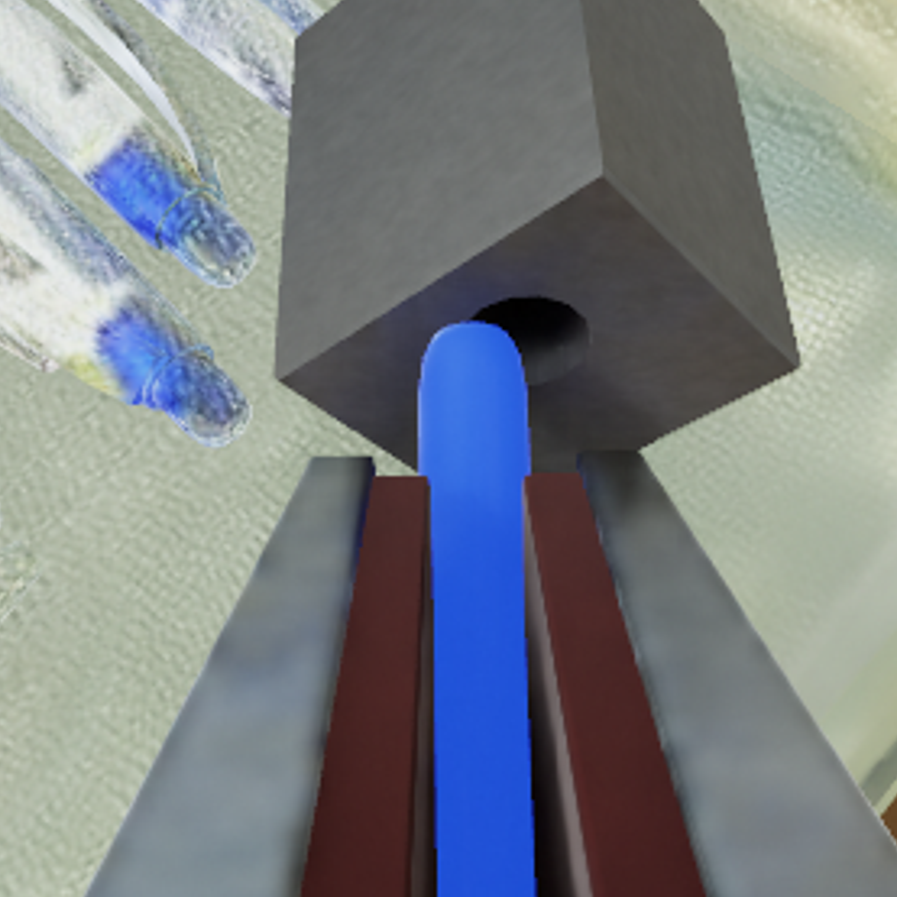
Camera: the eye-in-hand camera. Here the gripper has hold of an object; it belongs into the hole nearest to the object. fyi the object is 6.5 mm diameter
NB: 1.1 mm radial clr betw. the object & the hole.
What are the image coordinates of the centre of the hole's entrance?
[524, 342]

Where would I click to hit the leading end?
[471, 335]

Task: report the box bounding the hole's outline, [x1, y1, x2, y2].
[458, 296, 590, 385]

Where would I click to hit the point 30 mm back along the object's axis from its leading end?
[483, 833]

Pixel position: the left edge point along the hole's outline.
[457, 347]

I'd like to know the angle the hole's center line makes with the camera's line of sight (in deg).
48°

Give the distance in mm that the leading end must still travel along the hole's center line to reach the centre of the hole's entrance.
2 mm

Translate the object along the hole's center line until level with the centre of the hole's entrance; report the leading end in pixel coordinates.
[469, 307]

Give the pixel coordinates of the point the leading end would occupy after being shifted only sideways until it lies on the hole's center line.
[526, 370]

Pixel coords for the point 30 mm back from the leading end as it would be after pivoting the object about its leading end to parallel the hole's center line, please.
[493, 795]

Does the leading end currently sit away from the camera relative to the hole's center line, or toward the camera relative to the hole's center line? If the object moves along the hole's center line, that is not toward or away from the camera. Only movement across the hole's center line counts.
toward

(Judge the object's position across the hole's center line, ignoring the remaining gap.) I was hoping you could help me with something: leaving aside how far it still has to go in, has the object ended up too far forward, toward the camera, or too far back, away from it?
forward

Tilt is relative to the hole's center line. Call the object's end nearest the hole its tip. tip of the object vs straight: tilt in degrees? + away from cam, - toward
-12°

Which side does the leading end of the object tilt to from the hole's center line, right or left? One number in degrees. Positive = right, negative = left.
1

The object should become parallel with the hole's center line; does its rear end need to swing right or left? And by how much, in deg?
right, 1°

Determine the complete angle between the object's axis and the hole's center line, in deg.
12°
